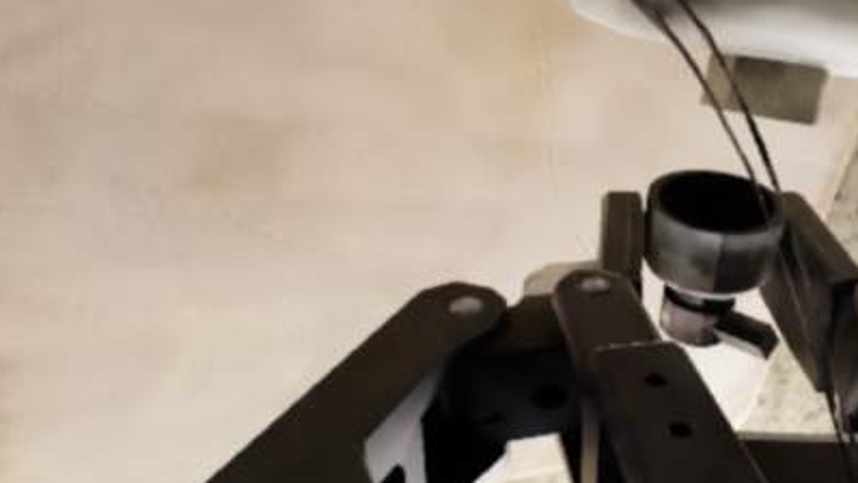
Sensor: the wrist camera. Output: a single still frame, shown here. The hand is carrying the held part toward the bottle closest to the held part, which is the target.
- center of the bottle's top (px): [758, 114]
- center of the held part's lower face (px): [716, 197]
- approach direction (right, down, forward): [0.18, -0.97, -0.17]
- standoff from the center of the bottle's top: 16.6 mm
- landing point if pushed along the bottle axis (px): [735, 108]

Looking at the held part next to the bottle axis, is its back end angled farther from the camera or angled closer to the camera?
farther

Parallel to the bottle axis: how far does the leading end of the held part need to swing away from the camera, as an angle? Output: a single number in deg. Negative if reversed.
+23
